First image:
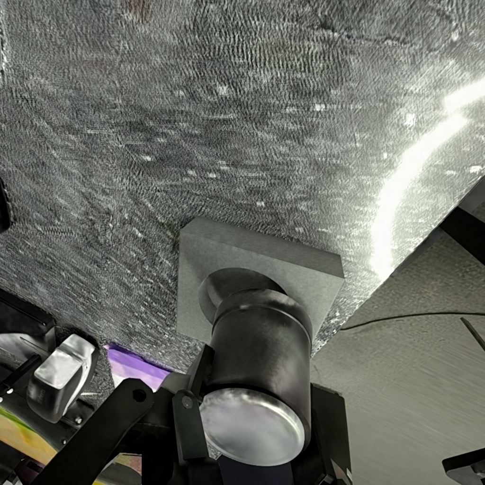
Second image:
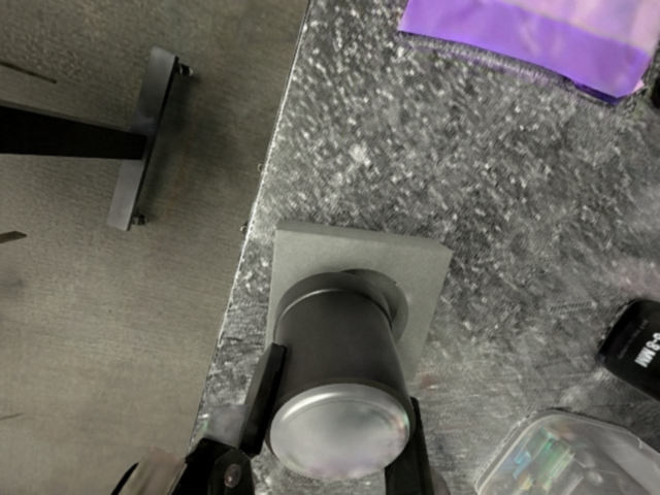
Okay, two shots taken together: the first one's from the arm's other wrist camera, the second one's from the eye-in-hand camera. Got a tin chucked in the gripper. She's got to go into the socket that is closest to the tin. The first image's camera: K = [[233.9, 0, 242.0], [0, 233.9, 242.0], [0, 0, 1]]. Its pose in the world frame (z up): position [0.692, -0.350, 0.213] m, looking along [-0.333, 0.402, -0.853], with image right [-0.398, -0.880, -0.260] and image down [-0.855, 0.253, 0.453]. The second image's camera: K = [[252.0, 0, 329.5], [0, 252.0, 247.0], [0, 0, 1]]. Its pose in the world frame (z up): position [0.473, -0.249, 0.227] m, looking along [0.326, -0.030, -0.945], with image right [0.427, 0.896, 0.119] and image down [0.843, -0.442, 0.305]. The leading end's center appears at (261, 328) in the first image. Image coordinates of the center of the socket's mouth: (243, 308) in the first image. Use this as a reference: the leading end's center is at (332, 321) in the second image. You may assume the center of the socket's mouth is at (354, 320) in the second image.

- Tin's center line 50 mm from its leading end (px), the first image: (252, 390)
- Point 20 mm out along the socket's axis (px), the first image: (236, 327)
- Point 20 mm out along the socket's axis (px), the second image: (361, 338)
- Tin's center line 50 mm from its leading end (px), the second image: (337, 391)
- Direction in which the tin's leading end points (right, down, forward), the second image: [-0.04, -0.39, 0.92]
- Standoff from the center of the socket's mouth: 10.0 mm
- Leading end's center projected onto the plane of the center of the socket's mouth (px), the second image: (330, 313)
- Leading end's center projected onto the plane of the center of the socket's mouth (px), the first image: (264, 319)
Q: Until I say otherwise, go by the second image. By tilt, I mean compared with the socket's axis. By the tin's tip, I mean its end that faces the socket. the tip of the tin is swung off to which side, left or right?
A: right
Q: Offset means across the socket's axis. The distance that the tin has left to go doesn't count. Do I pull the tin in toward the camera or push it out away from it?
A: Push it out away from the camera, 11.2 mm.
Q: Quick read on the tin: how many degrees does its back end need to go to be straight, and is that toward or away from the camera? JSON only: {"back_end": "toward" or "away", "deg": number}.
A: {"back_end": "toward", "deg": 4}
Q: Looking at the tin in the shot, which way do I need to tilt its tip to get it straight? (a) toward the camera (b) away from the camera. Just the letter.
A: b
